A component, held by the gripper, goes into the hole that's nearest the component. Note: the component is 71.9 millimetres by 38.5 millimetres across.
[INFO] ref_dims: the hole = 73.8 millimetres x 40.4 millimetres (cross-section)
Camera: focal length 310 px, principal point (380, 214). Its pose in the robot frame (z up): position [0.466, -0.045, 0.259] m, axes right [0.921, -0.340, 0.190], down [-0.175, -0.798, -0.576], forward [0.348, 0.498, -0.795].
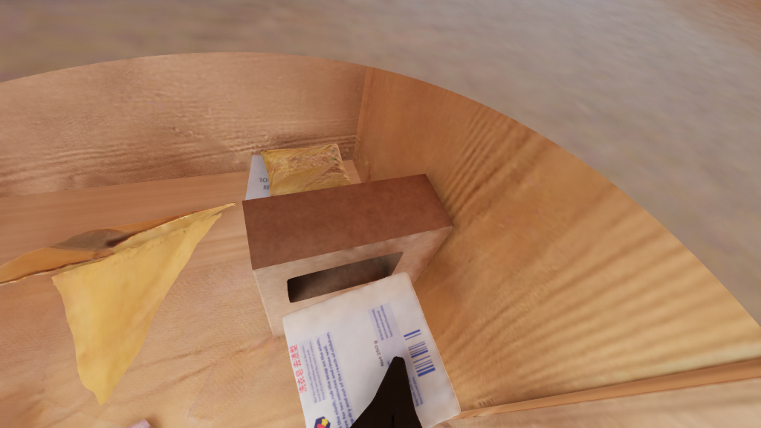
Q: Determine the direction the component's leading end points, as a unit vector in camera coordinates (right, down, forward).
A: [-0.35, -0.86, 0.37]
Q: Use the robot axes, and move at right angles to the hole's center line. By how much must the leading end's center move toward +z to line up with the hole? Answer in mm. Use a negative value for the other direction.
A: -11
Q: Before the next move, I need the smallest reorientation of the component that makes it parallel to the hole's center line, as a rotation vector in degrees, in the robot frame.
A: [-8, 0, -2]
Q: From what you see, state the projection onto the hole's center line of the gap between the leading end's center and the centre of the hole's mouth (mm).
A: 16
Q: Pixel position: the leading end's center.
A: (347, 295)
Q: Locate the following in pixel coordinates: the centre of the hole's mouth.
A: (346, 277)
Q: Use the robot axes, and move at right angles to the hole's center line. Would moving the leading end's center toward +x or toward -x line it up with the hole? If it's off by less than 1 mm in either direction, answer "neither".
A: +x
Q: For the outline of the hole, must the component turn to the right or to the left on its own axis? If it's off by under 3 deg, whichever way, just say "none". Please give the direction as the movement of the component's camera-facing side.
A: right
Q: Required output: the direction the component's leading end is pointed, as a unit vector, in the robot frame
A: [-0.04, 0.99, 0.14]
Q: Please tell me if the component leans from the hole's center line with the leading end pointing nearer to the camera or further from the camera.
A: nearer
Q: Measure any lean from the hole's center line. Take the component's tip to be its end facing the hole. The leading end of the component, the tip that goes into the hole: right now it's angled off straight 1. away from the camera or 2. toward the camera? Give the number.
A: 2
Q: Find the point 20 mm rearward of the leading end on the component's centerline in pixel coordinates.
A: (358, 329)
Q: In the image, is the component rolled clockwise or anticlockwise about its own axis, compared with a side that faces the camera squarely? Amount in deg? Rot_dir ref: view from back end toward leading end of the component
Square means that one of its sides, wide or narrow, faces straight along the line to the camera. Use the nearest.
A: 4.0 deg anticlockwise
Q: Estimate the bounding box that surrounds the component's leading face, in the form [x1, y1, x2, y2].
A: [280, 268, 404, 319]
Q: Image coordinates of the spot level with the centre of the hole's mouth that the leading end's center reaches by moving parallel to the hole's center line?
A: (340, 272)
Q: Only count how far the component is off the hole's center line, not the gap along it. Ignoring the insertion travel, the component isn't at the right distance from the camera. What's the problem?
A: It's too close to the camera.
